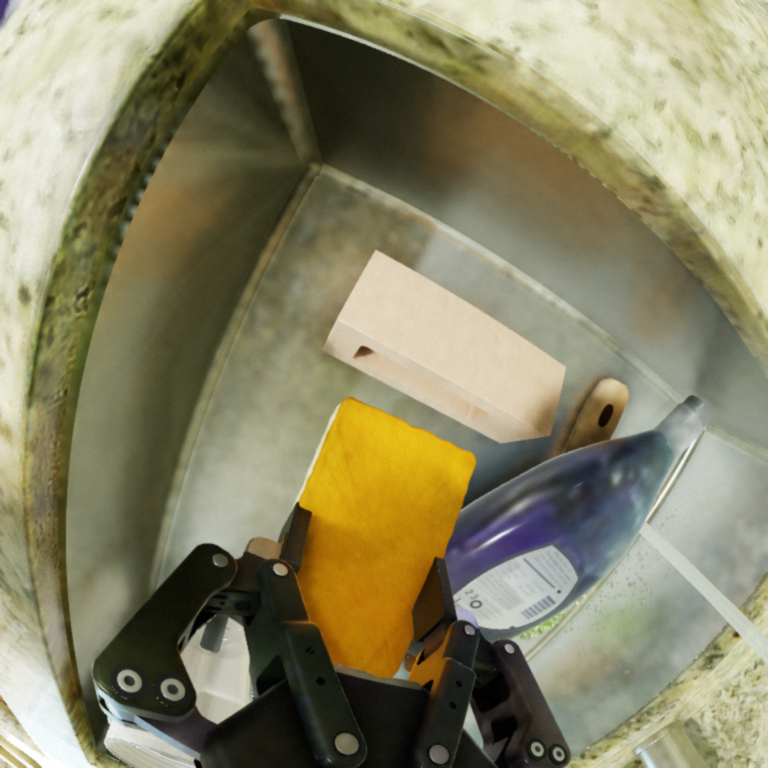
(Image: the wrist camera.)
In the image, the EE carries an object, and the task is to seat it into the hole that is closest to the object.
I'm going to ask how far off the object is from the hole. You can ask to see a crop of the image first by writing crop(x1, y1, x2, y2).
crop(230, 320, 630, 720)
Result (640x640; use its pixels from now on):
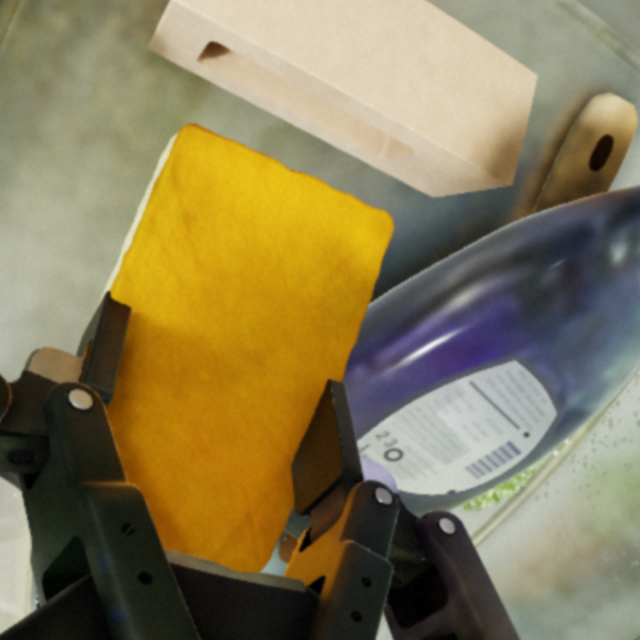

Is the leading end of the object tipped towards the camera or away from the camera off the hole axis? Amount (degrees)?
away, 1 degree

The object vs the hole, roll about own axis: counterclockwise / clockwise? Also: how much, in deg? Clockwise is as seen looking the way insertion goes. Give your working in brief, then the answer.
Across its leading end, its midline runs from (185, 123) to (379, 215)
Matched to the hole, that would run from (184, 123) to (381, 215)
So it's rolled about 2° clockwise
Final answer: clockwise, 2 degrees

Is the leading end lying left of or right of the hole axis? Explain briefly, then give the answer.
Leading end at (288, 172), hole at (306, 105)
Gap along the axis ≈ 22.1 mm
Pushed straight in, it lands at (314, 106)
Its miss has a component of 8.2 px right
Scale that way ≈ 3.3 px/mm
Offset = 8.2 / 3.3 = 2.5 mm
Final answer: right

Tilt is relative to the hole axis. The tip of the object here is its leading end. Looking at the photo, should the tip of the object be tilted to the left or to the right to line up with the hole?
To the right.

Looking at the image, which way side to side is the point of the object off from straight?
Left

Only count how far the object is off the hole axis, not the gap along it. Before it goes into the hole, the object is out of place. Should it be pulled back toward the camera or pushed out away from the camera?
Pushed out

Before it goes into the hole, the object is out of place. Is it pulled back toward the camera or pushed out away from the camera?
Pulled back

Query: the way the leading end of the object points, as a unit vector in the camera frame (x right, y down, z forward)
[0.35, -0.87, 0.34]

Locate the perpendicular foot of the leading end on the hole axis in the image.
(279, 171)

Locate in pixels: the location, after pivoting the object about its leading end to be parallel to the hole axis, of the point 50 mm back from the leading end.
(220, 333)

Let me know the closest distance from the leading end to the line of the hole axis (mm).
3.3 mm
